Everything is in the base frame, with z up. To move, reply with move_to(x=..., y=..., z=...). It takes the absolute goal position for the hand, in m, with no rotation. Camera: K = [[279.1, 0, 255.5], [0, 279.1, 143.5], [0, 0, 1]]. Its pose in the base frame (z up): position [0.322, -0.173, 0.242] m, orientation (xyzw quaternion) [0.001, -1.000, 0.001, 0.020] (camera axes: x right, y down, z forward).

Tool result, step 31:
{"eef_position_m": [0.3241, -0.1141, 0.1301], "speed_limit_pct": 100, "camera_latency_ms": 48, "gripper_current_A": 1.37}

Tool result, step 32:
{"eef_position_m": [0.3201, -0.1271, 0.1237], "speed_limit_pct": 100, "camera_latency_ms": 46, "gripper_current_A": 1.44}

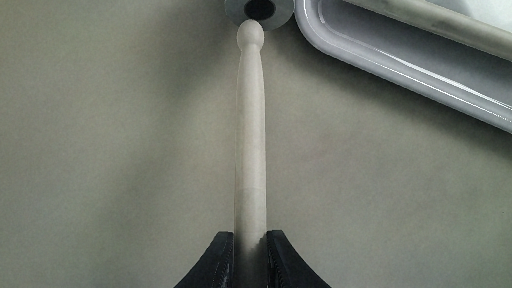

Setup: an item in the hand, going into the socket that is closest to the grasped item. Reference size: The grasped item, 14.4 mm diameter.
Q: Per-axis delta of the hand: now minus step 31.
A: [-0.0040, -0.0130, -0.0064]

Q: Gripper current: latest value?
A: 1.44 A

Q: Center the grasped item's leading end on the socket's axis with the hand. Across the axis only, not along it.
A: move_to(x=0.3154, y=-0.1286, z=0.1292)
